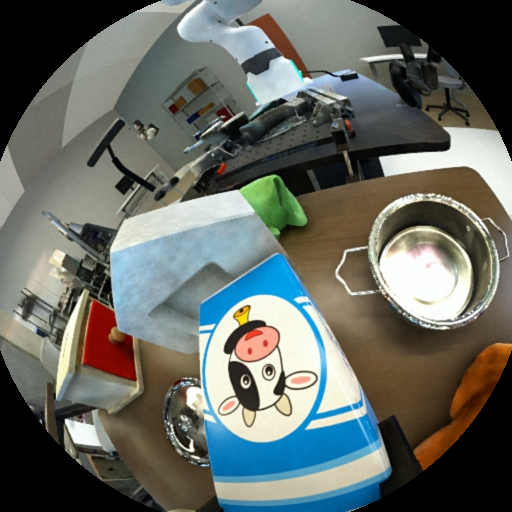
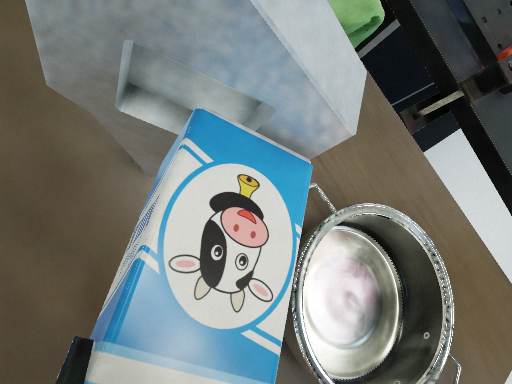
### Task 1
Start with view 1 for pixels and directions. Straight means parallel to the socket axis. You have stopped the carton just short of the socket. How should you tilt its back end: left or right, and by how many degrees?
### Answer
Right, 7°
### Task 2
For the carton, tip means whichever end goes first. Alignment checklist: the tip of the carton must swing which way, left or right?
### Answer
left
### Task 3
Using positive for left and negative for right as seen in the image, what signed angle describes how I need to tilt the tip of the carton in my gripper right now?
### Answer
7°
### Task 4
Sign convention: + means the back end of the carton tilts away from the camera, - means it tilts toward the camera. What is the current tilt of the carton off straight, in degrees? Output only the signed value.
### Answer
-7
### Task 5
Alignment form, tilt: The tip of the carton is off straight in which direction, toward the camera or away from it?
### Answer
The tip is off straight by 7° away from the camera.
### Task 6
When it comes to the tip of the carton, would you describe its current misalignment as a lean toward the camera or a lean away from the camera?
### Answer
Away
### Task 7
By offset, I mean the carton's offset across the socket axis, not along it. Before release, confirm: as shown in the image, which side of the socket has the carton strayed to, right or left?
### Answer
Right
